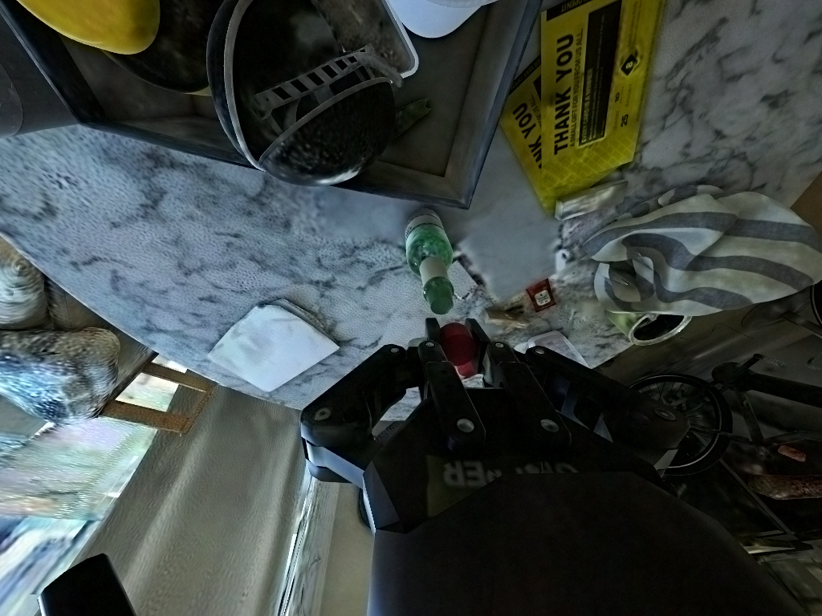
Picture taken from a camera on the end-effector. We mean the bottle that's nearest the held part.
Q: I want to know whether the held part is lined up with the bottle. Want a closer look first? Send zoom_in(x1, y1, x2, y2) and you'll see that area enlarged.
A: zoom_in(400, 270, 510, 380)
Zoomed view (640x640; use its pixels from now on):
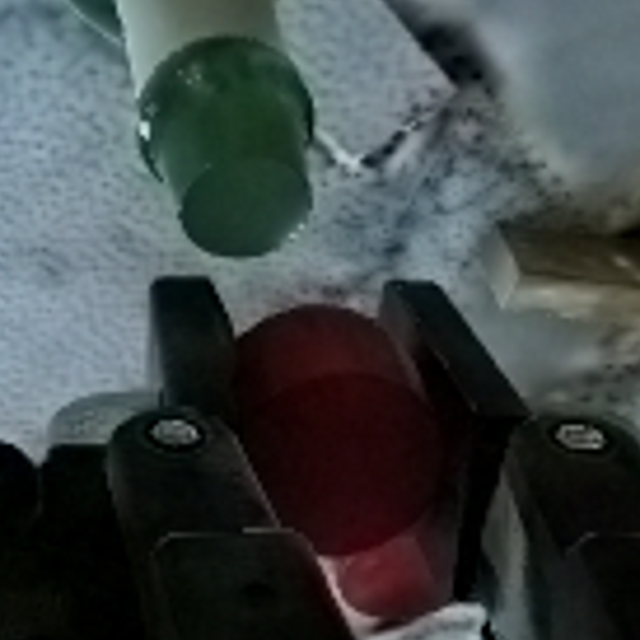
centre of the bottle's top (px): [245, 208]
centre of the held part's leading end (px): [311, 393]
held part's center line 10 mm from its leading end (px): [326, 443]
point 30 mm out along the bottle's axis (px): [283, 368]
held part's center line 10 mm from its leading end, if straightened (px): [328, 460]
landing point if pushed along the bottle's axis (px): [263, 207]
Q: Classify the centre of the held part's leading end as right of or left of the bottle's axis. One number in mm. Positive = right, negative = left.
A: 2
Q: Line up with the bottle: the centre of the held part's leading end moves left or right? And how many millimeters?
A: left, 2 mm
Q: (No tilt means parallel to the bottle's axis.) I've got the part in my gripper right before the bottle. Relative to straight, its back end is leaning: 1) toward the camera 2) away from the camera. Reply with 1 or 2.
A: 1
